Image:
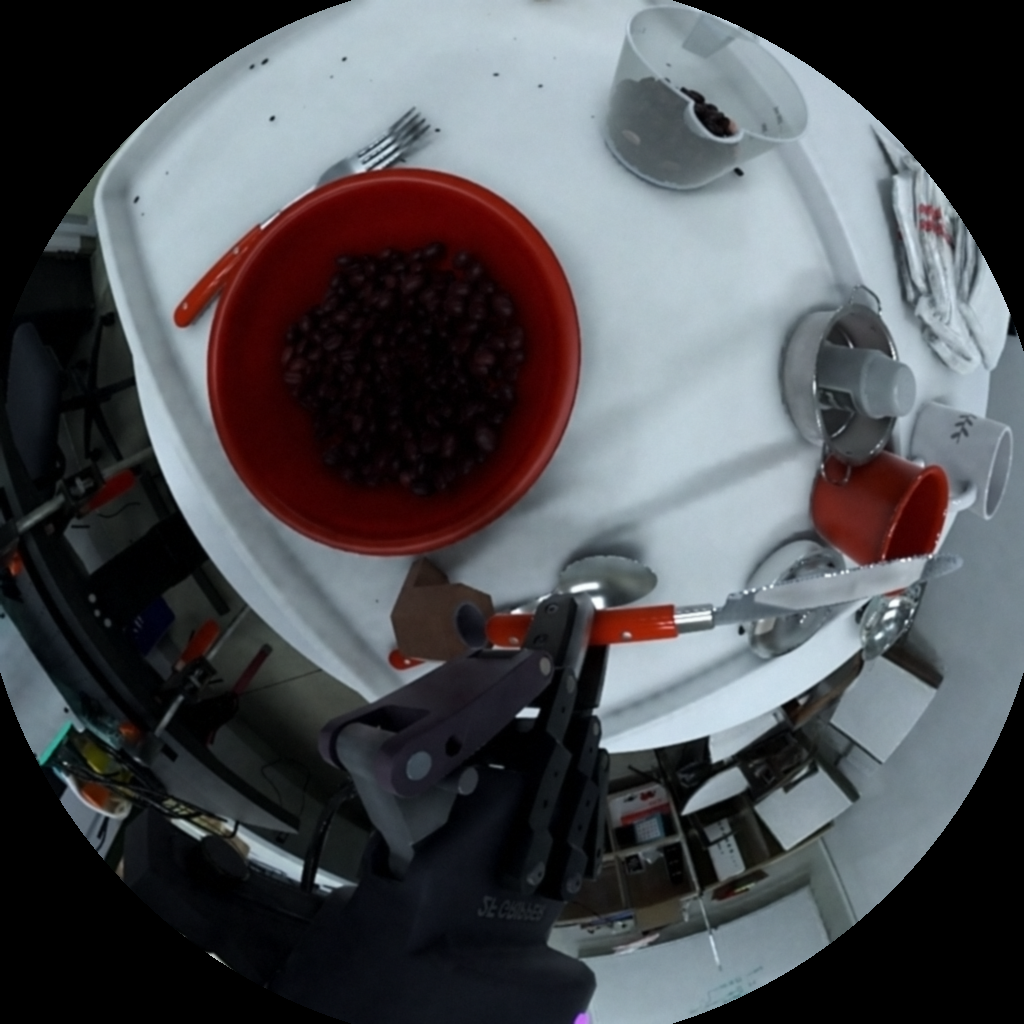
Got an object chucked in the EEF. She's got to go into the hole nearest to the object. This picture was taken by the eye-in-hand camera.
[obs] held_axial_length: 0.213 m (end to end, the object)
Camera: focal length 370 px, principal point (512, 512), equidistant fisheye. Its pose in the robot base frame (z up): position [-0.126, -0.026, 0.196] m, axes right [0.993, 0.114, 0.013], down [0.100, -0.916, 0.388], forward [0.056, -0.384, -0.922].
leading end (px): (488, 631)
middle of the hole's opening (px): (472, 626)
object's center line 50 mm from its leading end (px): (588, 628)
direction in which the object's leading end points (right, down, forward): [-0.84, 0.18, 0.51]
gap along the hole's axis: 2.6 mm
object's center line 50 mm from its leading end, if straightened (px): (584, 628)
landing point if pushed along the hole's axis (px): (484, 631)

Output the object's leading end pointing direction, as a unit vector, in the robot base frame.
[-0.79, -0.46, -0.41]

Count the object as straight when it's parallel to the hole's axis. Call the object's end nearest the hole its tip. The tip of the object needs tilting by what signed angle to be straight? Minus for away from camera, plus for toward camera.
-4°

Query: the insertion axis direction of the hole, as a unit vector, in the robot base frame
[-0.74, -0.49, -0.45]

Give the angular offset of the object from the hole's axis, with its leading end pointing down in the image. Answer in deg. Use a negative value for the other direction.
0

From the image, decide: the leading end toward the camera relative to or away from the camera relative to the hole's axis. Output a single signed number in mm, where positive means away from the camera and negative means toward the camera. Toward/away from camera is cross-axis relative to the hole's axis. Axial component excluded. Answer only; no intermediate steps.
+8.6

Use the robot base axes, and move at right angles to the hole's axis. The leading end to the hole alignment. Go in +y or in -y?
+y

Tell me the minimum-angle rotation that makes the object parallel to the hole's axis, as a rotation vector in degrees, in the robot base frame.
[0, -3, 3]
